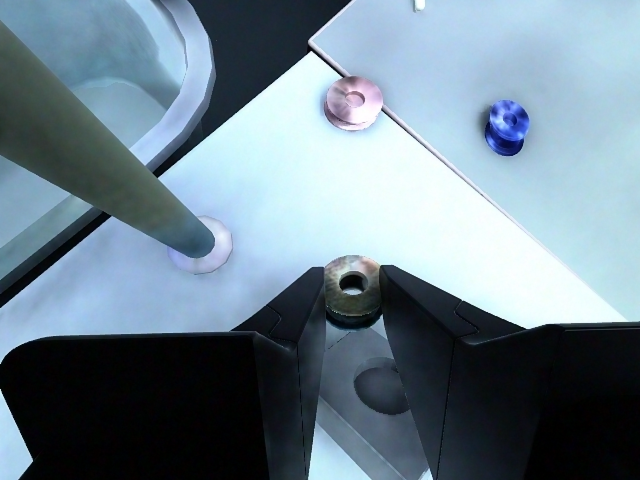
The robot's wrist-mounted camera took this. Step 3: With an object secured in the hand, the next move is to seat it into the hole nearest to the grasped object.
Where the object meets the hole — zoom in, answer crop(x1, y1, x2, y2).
crop(210, 170, 480, 440)
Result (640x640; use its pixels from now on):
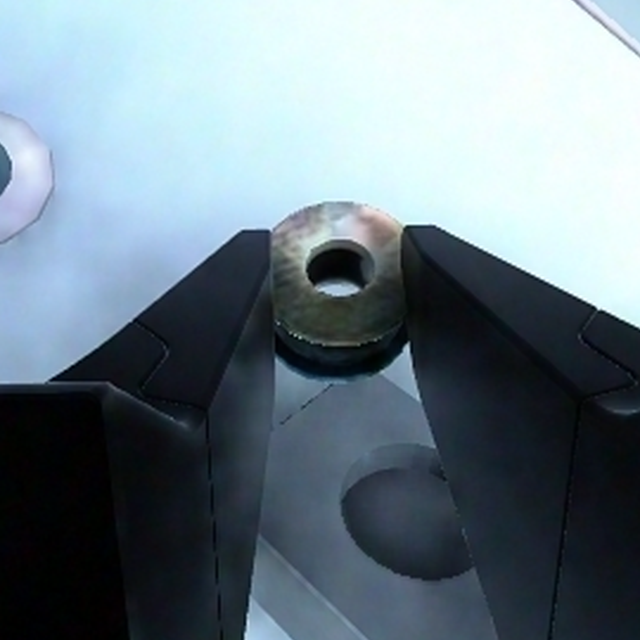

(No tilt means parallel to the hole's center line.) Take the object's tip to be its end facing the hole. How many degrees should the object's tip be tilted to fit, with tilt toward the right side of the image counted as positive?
-3°

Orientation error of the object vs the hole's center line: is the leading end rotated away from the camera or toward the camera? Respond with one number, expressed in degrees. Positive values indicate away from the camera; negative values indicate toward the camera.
18

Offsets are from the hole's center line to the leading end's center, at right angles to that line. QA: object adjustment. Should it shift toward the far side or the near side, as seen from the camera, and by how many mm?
Near side, 4.4 mm

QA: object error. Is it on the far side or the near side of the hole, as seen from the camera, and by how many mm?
Far side, 4.4 mm

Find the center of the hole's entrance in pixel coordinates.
[416, 506]

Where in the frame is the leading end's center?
[335, 311]

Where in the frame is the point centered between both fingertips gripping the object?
[328, 265]

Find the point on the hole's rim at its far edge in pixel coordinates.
[423, 444]

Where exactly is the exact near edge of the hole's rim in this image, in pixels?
[408, 578]

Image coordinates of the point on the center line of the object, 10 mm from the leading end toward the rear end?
[334, 274]

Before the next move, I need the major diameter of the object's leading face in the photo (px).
158 px

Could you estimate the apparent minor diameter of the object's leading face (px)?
136 px

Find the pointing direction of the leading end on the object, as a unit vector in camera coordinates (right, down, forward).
[0.09, 0.64, 0.77]

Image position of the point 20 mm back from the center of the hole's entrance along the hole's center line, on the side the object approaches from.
[436, 422]

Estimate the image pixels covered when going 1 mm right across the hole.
6.5

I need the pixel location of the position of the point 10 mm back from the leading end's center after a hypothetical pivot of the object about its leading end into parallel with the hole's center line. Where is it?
[341, 258]

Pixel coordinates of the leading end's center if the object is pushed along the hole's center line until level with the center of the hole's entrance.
[317, 459]
